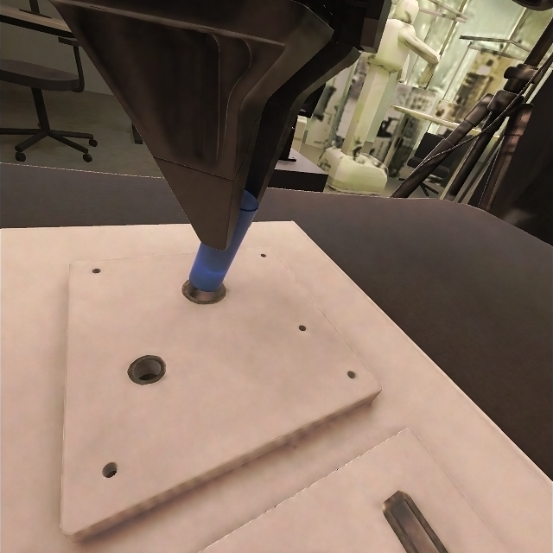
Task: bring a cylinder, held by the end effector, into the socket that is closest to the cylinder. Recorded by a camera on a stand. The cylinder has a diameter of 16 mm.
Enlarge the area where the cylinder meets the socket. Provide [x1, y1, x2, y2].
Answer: [140, 210, 240, 310]
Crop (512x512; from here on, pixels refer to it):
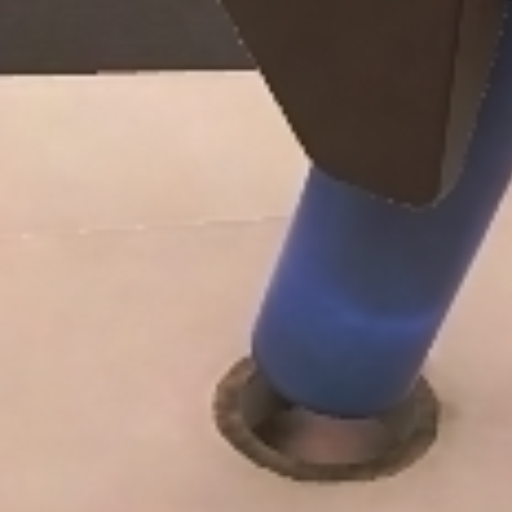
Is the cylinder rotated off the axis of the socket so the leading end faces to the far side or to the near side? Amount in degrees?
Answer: far side, 8°
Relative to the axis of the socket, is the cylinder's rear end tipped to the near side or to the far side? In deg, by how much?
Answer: near side, 8°
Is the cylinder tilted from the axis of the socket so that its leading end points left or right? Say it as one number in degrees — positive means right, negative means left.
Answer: -11
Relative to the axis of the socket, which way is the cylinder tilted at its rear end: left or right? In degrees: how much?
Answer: right, 11°
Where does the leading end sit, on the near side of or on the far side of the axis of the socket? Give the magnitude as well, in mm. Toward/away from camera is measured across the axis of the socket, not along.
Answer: 0.0 mm
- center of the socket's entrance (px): x=330, y=404
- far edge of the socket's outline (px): x=335, y=349
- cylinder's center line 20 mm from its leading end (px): x=395, y=209
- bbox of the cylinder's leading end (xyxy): [248, 296, 413, 422]
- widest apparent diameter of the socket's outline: 178 px
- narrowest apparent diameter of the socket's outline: 114 px
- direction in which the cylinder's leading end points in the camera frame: [-0.43, 0.65, 0.62]
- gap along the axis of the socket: 6.0 mm
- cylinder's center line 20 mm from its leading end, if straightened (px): x=351, y=182
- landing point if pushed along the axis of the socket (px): x=328, y=404
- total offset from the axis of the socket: 0.1 mm
